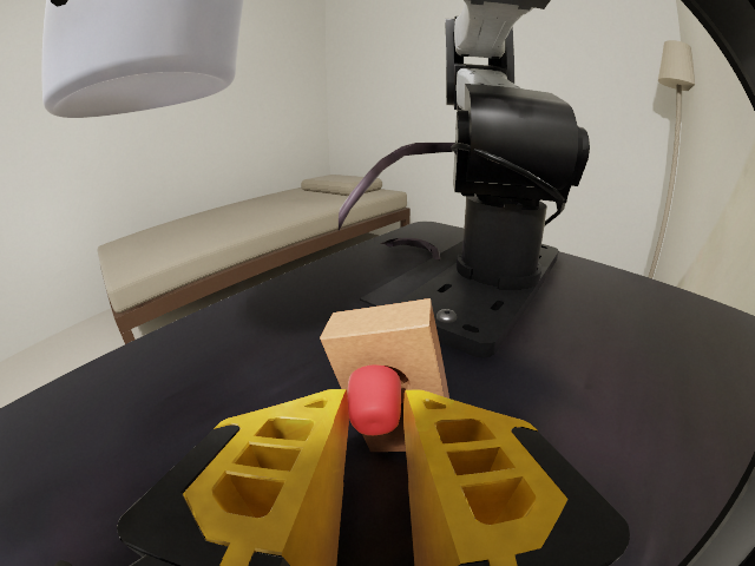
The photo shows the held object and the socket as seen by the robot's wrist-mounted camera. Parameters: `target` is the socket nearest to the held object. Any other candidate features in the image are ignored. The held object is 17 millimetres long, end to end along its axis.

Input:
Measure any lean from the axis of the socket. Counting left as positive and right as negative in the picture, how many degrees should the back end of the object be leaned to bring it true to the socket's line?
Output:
9.4°
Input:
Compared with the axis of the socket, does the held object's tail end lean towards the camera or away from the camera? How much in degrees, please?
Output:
away, 2.0°
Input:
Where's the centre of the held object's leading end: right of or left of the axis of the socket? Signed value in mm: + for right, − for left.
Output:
-2.8
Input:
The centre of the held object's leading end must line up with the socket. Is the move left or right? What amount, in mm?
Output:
right, 2.8 mm
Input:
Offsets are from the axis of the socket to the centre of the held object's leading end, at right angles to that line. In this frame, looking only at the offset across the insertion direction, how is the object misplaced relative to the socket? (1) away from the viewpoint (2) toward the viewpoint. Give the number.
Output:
2
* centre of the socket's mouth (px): [382, 387]
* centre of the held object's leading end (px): [374, 381]
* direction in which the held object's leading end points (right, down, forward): [0.00, -0.50, 0.87]
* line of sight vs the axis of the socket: 45.3°
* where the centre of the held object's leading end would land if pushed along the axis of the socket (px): [375, 377]
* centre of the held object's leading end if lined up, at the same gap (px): [381, 391]
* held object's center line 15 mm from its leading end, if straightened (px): [365, 417]
